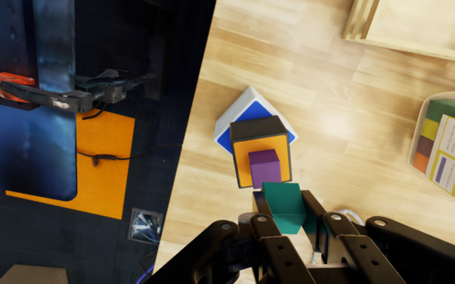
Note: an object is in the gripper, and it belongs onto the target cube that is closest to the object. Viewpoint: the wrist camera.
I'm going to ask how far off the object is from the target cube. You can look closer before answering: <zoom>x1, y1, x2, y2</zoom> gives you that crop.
<zoom>210, 130, 340, 260</zoom>
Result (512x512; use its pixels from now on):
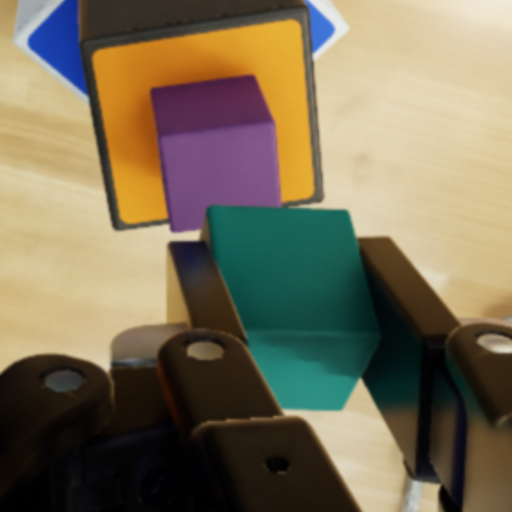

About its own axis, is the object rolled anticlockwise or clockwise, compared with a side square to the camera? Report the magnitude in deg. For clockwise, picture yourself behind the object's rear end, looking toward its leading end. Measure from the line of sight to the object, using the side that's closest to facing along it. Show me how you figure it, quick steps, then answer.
Across its leading end, its midline runs from x=195, y=244 to x=332, y=249
Square to the camera, that would run from x=195, y=256 to x=334, y=237
So it's rolled about 17° clockwise
=> 17° clockwise

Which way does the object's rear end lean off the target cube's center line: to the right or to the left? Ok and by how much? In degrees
6° left

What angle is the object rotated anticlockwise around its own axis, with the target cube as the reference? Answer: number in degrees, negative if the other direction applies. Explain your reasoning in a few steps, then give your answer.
Across its leading end, its midline runs from x=195, y=244 to x=332, y=249
Matched to the target cube, that would run from x=195, y=253 to x=334, y=240
So it's rolled about 12° clockwise
=> -12

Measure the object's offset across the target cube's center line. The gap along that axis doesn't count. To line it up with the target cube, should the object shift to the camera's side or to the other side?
the other side

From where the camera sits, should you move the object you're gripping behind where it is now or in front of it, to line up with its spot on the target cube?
Behind

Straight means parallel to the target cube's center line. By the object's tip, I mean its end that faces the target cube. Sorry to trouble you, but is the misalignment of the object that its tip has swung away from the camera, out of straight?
No

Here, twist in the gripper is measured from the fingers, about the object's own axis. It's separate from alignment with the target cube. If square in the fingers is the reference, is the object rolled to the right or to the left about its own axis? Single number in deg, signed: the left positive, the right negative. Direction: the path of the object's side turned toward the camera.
-5

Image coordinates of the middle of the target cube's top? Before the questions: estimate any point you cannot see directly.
x=221, y=180

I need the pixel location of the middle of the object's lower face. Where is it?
x=264, y=247

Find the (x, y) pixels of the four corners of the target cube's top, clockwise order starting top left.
x=157, y=136, x=276, y=120, x=284, y=221, x=170, y=236

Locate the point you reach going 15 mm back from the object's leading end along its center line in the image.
x=277, y=320

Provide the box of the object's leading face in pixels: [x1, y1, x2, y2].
[186, 202, 350, 287]

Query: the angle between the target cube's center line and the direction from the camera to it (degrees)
32

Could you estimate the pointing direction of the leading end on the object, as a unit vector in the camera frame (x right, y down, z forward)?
[0.00, -0.68, 0.73]

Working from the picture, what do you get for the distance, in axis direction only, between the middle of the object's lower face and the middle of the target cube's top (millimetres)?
33.5

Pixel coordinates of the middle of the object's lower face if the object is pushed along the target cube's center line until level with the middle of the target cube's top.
x=235, y=156

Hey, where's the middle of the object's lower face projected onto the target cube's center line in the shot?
x=248, y=273

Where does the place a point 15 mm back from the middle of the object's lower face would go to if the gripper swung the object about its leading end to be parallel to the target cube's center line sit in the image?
x=280, y=298
